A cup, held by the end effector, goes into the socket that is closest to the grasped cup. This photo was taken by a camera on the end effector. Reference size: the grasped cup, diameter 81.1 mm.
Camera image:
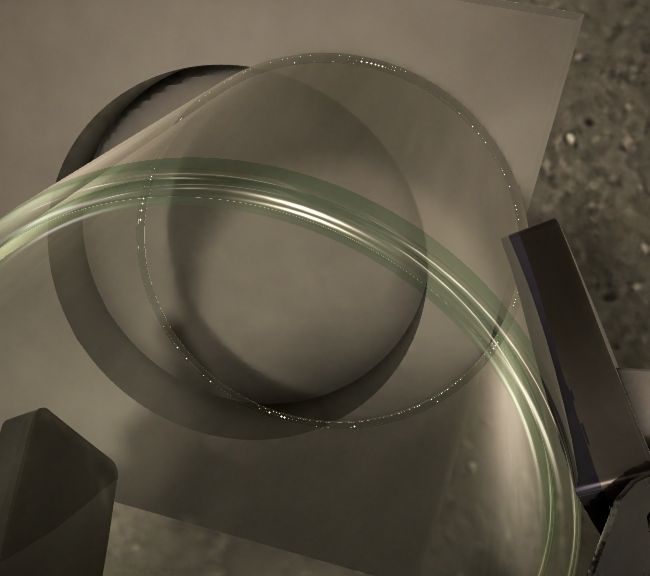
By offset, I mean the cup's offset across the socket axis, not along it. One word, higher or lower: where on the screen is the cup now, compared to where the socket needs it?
higher
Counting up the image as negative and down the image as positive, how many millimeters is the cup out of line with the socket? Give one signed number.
-4.7 mm
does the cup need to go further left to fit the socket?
yes
